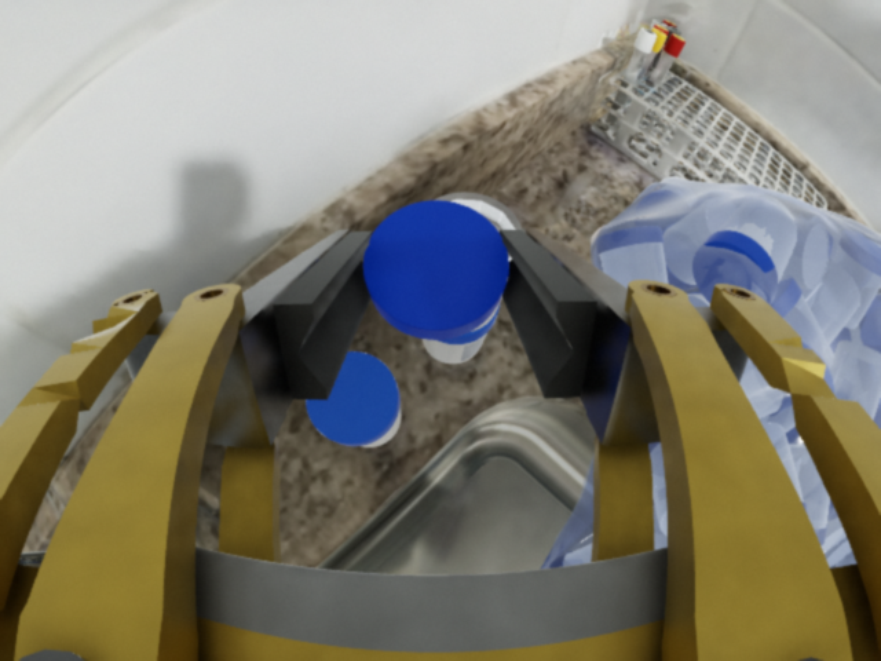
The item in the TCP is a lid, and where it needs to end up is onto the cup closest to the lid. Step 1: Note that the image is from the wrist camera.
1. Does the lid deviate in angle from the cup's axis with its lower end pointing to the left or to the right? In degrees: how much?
0°
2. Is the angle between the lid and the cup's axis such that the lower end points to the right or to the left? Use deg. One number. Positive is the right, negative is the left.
0
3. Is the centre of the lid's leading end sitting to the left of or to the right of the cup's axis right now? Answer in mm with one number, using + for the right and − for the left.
-10.4
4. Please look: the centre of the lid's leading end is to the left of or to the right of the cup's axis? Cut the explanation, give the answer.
left
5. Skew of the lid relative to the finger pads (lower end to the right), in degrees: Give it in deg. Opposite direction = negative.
-1
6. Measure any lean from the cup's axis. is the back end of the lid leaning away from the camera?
no
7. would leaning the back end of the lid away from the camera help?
yes
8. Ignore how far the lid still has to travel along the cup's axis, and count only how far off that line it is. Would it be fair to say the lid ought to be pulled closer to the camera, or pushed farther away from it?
pushed
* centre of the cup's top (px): [468, 236]
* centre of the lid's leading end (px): [436, 273]
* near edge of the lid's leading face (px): [429, 339]
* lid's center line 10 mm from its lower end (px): [436, 259]
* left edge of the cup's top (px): [417, 233]
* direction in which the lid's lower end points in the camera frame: [-0.01, 0.29, 0.96]
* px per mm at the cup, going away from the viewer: 2.1
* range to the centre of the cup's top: 15.3 cm
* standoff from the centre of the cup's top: 12.8 mm
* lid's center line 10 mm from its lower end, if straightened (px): [436, 257]
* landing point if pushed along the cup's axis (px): [436, 291]
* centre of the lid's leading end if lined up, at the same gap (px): [470, 216]
